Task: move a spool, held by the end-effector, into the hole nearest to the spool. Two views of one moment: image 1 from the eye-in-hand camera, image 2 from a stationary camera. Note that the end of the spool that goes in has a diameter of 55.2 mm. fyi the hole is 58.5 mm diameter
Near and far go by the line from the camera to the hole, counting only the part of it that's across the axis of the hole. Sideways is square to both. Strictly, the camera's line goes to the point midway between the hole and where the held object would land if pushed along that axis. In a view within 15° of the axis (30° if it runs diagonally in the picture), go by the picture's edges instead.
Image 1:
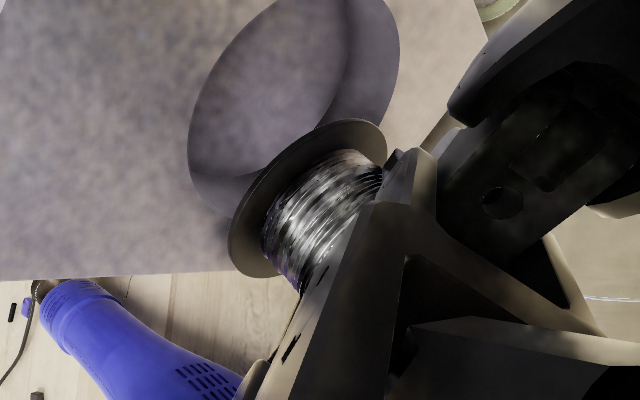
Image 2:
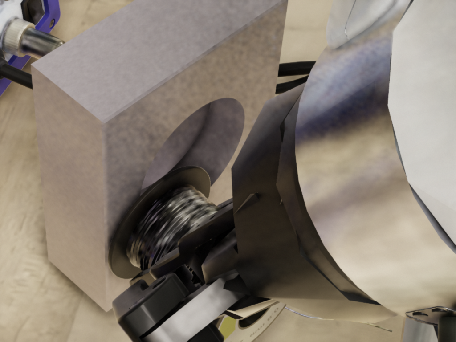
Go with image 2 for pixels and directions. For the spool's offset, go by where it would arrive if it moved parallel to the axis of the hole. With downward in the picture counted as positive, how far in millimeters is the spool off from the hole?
+27.9 mm
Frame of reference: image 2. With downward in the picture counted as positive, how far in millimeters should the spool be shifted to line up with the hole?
-27.9 mm
